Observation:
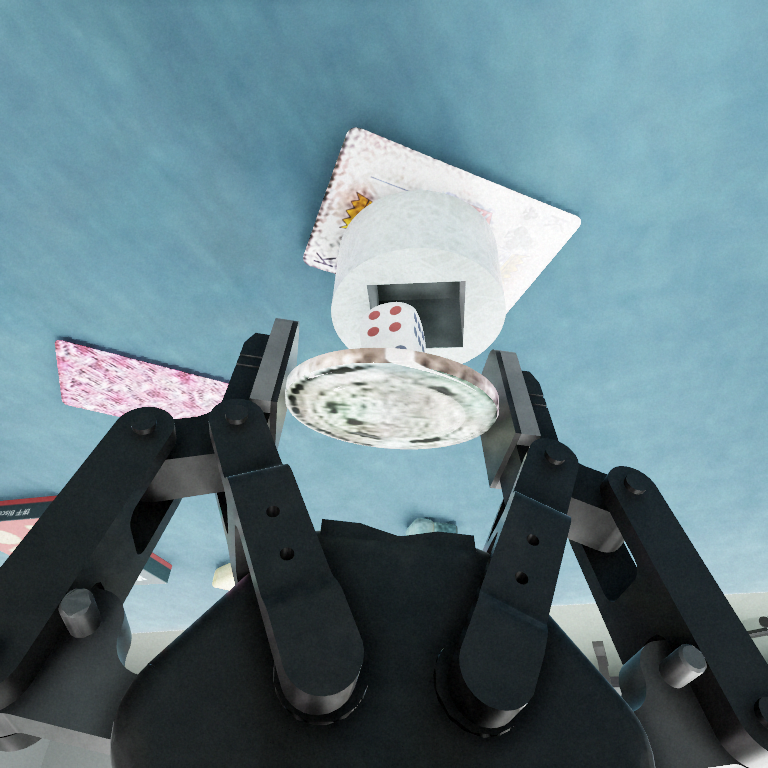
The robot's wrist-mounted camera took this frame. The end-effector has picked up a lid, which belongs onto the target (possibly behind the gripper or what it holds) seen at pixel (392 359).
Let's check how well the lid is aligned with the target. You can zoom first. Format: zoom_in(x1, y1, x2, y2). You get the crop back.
zoom_in(230, 280, 530, 580)
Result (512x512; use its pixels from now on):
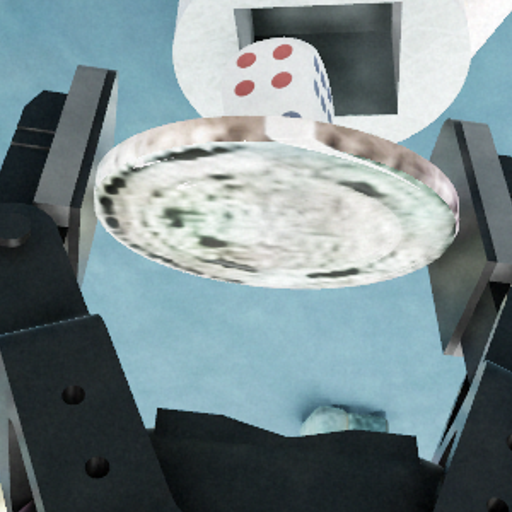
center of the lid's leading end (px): (275, 207)
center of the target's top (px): (277, 135)
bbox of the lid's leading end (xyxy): [94, 115, 457, 271]
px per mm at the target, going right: 5.5
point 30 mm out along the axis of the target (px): (272, 275)
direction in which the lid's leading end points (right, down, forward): [0.08, -0.89, 0.44]
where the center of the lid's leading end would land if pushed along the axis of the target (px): (278, 118)
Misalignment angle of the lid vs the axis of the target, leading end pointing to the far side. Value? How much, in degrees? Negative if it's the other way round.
-11
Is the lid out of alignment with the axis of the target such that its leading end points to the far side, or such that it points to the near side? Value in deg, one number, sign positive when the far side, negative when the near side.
-11
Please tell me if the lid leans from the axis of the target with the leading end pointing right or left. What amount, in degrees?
right, 2°
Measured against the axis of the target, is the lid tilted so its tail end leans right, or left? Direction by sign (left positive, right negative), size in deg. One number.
2
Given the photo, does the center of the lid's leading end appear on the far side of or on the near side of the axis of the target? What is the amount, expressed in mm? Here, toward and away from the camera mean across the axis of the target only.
near side, 4.8 mm
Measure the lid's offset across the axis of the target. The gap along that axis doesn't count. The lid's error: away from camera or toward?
Toward the camera.
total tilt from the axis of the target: 12°
